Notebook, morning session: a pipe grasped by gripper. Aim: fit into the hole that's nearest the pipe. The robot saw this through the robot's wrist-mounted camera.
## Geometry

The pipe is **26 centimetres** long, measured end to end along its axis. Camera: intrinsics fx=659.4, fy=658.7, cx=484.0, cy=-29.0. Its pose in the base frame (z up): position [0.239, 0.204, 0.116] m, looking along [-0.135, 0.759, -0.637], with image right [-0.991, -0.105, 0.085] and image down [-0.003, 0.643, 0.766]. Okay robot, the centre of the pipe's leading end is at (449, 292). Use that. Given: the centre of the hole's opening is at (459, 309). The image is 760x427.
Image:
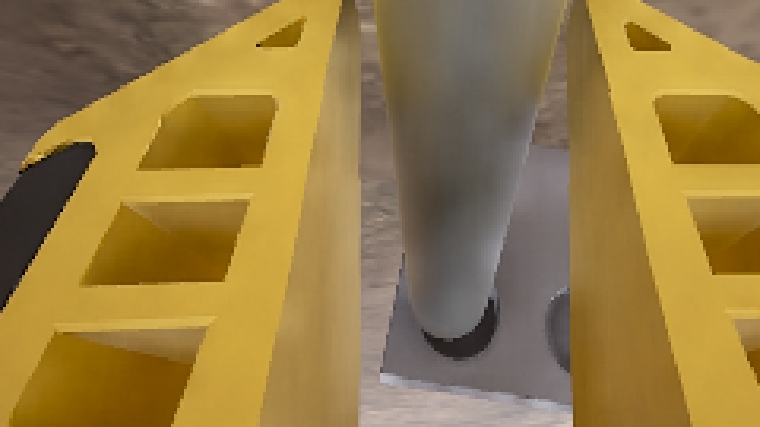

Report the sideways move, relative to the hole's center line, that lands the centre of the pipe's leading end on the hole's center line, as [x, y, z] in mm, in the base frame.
[-3.2, 0.0, 4.7]

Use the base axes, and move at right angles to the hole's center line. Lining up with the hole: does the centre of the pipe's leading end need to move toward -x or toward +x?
-x

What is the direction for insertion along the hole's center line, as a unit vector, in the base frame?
[0.00, 1.00, 0.00]

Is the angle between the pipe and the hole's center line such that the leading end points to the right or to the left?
Right

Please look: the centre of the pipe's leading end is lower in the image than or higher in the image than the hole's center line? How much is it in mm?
Higher, 4.4 mm

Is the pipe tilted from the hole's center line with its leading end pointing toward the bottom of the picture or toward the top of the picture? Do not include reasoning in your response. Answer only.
Up

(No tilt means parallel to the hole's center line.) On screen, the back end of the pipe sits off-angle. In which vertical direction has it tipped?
Down

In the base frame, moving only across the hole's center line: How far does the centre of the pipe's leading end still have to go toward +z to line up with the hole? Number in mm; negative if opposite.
4.7

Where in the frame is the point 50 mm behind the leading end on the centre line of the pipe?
(452, 247)

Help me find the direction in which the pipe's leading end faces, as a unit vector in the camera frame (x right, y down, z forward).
[-0.06, 0.62, 0.78]

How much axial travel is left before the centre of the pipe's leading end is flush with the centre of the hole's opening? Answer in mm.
Unclear from nearly end-on: about 0 to 14 mm. A look from the side would help.

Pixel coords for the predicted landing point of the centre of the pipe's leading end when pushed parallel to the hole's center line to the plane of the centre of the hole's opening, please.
(448, 293)
